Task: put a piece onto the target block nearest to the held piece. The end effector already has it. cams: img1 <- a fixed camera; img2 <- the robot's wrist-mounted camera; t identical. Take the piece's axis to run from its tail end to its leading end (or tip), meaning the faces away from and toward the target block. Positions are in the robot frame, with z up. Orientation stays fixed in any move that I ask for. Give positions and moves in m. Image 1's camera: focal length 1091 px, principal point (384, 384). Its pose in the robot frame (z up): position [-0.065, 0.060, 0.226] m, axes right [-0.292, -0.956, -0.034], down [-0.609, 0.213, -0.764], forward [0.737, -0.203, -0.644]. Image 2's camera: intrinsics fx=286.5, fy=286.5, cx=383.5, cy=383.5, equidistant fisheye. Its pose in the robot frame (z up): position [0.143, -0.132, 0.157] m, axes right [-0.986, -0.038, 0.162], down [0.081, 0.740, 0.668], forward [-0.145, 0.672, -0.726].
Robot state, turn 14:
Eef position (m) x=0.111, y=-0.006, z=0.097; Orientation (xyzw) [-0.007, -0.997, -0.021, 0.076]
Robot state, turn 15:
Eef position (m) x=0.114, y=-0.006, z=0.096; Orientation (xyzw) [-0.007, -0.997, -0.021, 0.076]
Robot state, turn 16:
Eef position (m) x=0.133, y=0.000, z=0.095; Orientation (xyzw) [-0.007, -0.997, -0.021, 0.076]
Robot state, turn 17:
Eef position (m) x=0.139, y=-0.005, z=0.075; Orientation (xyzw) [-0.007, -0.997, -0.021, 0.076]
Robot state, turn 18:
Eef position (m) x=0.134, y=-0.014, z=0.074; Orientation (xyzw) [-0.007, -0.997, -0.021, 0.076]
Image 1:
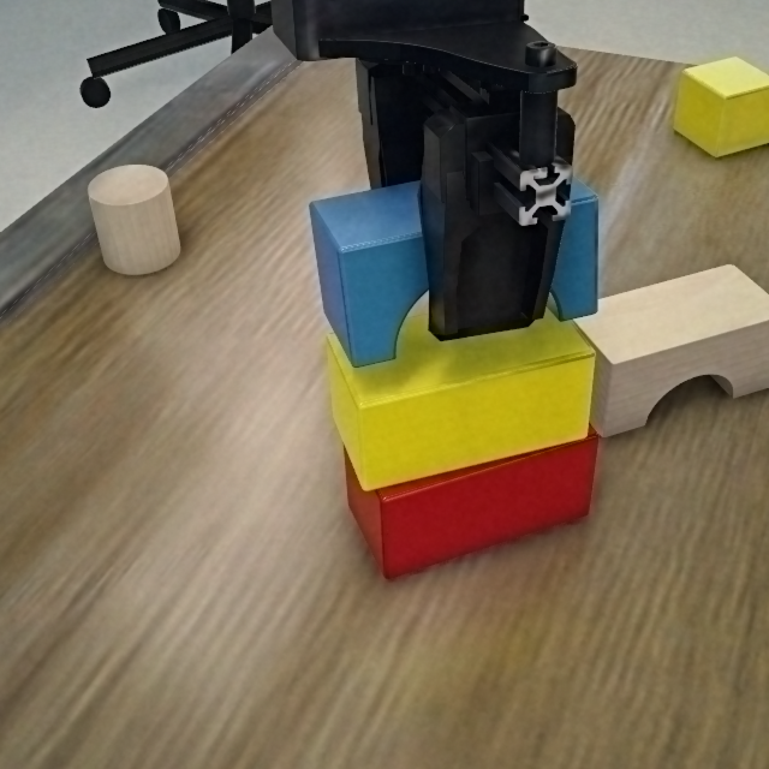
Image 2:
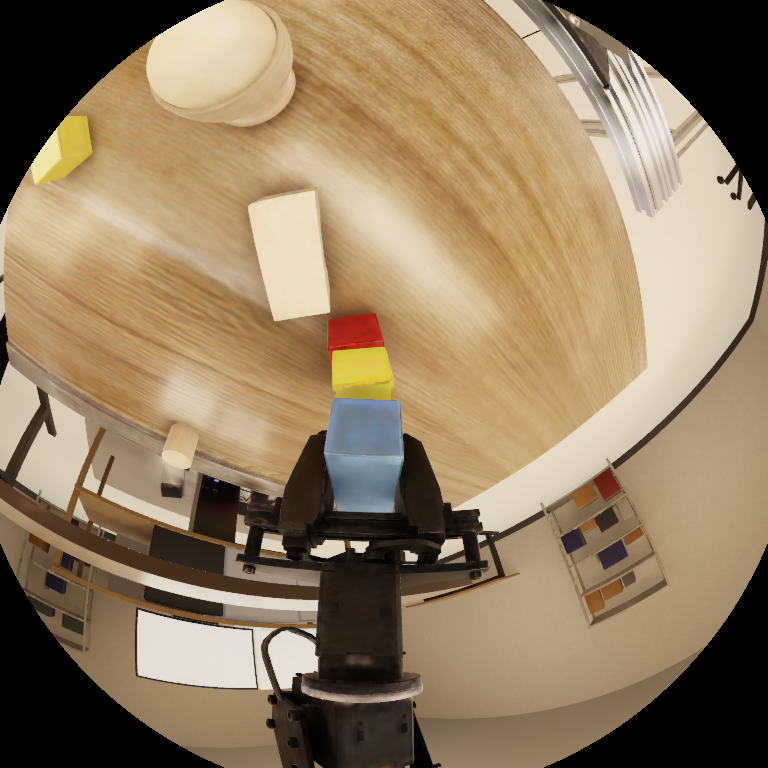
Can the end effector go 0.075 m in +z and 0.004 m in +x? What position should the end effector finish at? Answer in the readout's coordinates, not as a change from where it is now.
x=0.138, y=-0.014, z=0.149

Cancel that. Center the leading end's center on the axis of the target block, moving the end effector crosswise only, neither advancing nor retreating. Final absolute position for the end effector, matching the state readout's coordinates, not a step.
x=0.134, y=-0.014, z=0.074
